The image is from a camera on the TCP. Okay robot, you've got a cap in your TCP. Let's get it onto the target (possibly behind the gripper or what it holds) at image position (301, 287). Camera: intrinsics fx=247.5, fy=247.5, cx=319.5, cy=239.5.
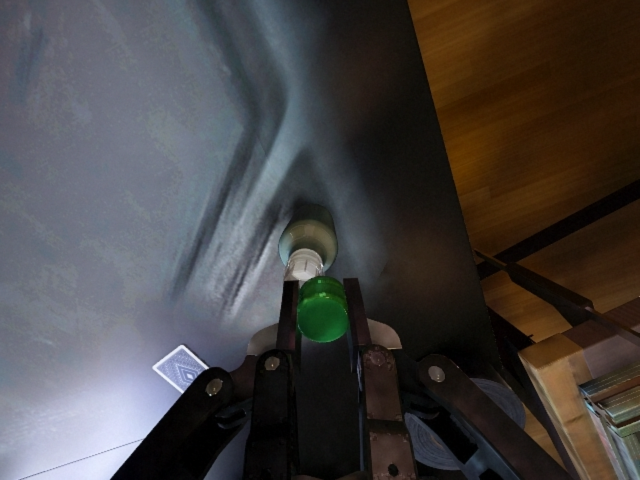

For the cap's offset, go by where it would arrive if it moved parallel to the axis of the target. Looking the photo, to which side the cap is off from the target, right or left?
Right
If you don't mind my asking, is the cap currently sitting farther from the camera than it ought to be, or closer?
farther
